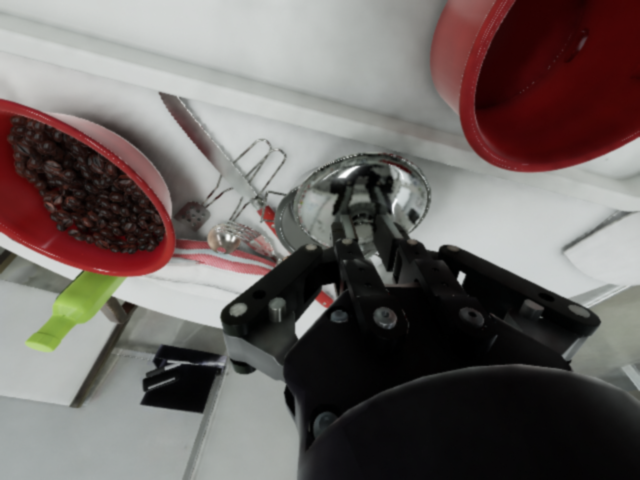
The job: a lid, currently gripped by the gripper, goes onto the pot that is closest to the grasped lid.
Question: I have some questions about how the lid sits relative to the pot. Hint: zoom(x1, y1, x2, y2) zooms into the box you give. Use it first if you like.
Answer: zoom(240, 0, 590, 350)
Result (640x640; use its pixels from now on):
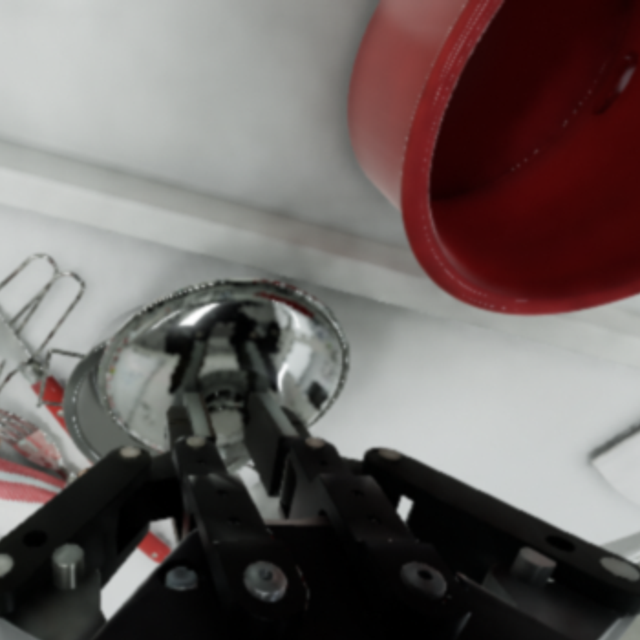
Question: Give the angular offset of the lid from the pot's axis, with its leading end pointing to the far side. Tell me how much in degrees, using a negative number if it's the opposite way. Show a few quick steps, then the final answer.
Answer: If it were straight, the lid would be seen about 36° from end-on
It's seen about 46° from end-on
Its tail end leans 46 - 36 = 10° to the far side, so its leading end points to the near side
Answer: -10
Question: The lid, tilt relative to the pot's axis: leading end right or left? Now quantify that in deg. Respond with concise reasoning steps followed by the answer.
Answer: Leading end at x=220, y=384
10 mm back along its center line: x=223, y=403
If it were straight, that would be at x=221, y=400
The difference has a component of 1.2 px right
At about 2.7 px/mm, that's 1.2 / 2.7 = 0.4 mm
Its tail end leans asin(0.4 / 10) = 2° that way, so its leading end points left
Answer: 2° left
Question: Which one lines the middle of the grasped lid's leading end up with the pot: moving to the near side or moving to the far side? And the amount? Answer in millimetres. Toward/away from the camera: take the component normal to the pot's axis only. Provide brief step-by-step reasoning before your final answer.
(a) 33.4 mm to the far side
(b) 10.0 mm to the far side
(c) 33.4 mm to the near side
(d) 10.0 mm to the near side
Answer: Leading end at x=220, y=384, pot at x=167, y=421
Gap along the axis ≈ 17.5 mm
Pushed straight on, it lands at x=217, y=360
Its miss has a component of 60.1 px to the near side
Scale that way ≈ 1.8 px/mm
Offset = 60.1 / 1.8 = 33.4 mm
Answer: a
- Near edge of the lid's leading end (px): x=227, y=275
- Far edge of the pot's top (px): x=172, y=491
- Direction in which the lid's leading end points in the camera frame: [0.00, -0.79, 0.62]
